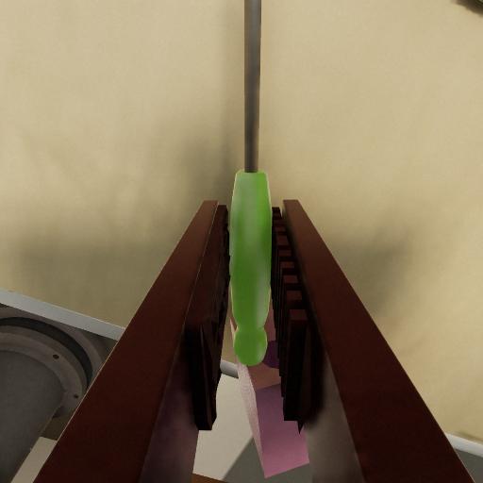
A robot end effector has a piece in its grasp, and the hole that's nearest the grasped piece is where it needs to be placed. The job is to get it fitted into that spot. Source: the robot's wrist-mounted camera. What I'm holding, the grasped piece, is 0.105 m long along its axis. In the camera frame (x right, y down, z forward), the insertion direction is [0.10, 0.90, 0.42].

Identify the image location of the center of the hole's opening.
(278, 353)

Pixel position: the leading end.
(250, 355)

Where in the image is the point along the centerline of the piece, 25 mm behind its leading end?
(250, 287)

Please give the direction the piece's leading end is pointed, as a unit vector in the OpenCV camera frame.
[0.01, 0.90, 0.44]

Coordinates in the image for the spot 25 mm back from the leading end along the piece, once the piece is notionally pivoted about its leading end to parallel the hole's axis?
(241, 286)

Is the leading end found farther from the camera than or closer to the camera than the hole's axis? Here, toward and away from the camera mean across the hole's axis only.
closer

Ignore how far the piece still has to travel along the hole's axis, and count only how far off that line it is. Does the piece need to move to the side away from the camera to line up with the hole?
Yes

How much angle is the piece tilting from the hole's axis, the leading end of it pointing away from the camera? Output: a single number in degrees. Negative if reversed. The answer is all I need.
1

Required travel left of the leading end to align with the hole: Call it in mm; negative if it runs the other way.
-9.0

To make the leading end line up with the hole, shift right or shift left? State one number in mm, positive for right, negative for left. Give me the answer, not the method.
9.0

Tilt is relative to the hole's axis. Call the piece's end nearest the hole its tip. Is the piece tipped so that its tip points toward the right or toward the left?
Its tip points toward the left.

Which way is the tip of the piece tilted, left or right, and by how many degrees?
Left, 5 degrees
